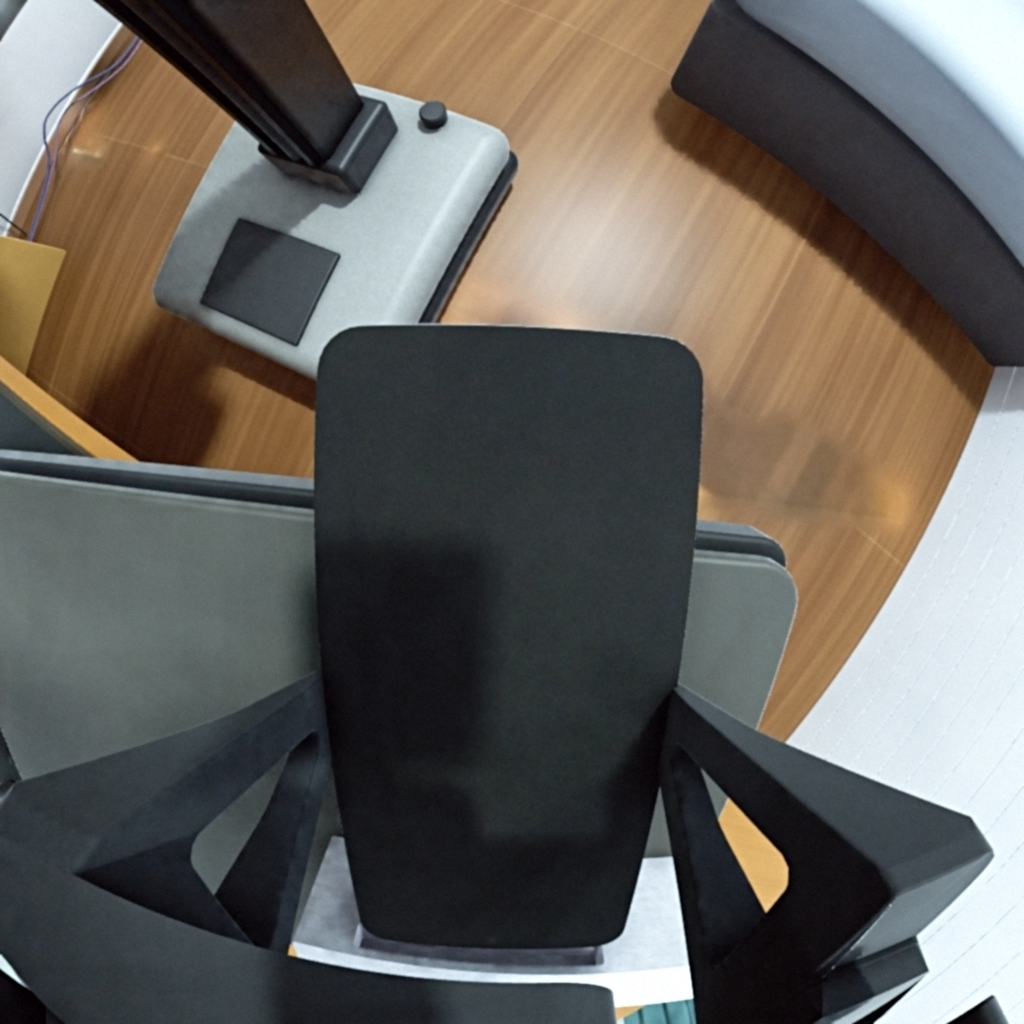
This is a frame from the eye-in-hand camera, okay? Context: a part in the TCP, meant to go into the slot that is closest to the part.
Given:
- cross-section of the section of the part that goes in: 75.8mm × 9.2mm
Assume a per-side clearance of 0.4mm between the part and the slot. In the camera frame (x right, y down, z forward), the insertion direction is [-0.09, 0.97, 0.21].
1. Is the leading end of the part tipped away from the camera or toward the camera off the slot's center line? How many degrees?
5° toward
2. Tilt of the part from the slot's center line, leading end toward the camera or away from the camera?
Toward
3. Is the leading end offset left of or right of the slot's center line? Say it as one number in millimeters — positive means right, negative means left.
3
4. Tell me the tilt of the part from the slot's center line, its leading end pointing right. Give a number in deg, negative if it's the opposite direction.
4
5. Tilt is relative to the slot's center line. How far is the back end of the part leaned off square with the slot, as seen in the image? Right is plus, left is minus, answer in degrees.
-4°
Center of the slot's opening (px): [479, 950]
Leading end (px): [491, 939]
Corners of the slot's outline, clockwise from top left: [358, 922], [601, 940], [604, 965], [352, 946]
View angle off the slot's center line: 29°
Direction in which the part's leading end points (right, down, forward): [-0.04, 0.99, 0.12]
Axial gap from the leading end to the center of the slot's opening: 8 mm
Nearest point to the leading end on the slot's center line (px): [481, 939]
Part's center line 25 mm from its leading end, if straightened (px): [498, 895]
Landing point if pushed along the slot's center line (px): [490, 950]
